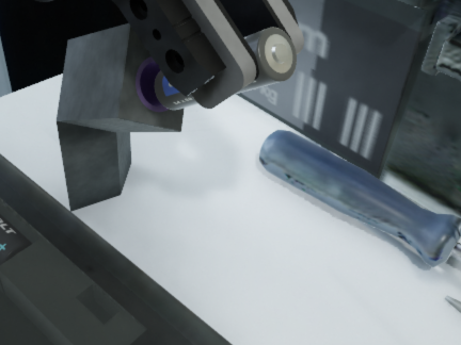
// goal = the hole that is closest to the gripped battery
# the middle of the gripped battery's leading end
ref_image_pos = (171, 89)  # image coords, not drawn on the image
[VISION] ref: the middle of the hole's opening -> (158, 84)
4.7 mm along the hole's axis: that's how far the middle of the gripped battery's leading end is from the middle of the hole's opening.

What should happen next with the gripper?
Tilt the gripped battery's back end 7° down in the image and 3° away from the camera, pivoting on its leading end. Shift the gripped battery 2.1 mm up in the image and 1.3 mm towards the camera. Then slide it straight in.
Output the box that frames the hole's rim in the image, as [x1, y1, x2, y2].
[140, 61, 176, 106]
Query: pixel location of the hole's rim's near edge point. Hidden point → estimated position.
(140, 86)
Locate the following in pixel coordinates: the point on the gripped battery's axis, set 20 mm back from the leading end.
(209, 76)
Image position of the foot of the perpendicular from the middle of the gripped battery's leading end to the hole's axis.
(167, 82)
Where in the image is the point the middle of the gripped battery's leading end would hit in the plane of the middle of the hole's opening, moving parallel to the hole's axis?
(162, 89)
